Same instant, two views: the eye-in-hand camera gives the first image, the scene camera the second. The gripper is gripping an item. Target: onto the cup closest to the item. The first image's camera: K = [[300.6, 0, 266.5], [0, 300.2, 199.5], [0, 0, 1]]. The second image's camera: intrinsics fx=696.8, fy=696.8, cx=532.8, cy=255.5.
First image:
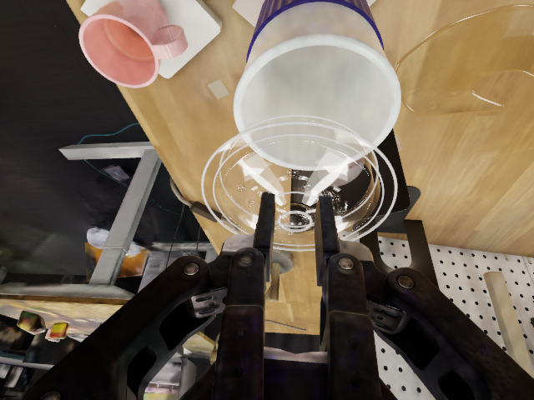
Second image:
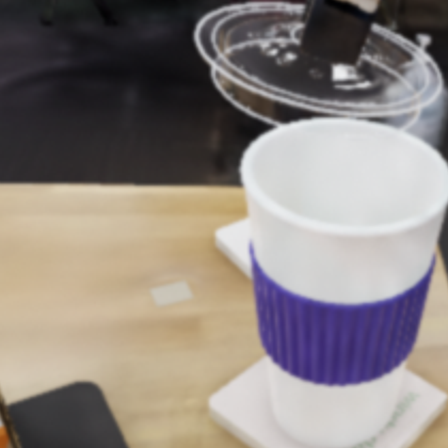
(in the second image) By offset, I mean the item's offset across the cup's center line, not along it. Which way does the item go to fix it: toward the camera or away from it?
Toward the camera, 8.1 mm.
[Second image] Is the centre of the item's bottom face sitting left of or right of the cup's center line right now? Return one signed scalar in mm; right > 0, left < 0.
-13.9
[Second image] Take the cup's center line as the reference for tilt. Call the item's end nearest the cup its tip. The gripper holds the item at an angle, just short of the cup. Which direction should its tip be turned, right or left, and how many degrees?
Right, 5 degrees
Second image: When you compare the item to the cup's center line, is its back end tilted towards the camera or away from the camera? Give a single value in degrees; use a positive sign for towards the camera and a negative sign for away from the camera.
-1
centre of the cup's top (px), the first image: (313, 118)
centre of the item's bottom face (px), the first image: (296, 180)
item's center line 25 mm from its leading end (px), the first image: (295, 218)
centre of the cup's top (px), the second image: (351, 168)
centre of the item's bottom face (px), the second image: (321, 87)
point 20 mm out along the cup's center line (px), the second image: (354, 128)
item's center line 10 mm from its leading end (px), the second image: (324, 64)
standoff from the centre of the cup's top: 33.1 mm
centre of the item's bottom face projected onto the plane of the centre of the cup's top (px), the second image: (319, 155)
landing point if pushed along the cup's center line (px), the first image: (297, 136)
